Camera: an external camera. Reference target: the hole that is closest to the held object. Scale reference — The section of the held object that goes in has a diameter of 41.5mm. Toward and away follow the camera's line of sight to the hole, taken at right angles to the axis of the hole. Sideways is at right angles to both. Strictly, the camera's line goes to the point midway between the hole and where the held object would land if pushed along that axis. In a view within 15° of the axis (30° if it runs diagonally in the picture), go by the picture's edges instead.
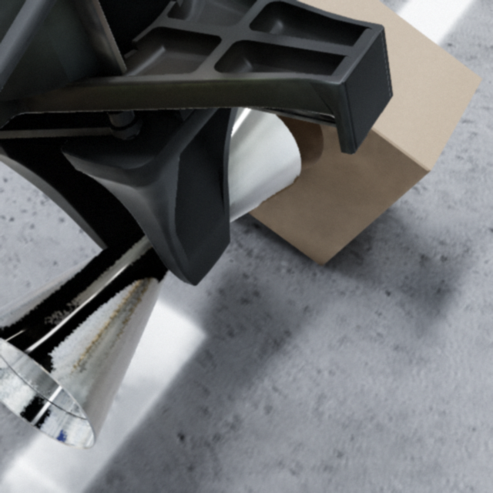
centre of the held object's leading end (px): [248, 143]
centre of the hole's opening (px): [267, 124]
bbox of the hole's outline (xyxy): [214, 73, 323, 171]
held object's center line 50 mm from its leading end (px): [162, 238]
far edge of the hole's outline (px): [245, 154]
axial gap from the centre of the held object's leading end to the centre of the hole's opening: 12.7 mm
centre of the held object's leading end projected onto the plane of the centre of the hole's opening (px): [265, 119]
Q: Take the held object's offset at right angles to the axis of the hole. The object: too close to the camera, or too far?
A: Too close
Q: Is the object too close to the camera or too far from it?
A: Too close
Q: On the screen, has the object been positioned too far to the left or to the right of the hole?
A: It has been positioned too far to the left.
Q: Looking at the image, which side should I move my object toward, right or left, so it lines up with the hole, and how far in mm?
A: Right, 1.5 mm
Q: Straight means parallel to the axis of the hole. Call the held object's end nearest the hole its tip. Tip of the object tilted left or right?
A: Right
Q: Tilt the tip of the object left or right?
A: Left
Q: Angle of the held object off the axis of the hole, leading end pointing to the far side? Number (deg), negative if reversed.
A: 2
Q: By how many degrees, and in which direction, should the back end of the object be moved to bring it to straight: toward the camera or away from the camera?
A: 2°, away from the camera
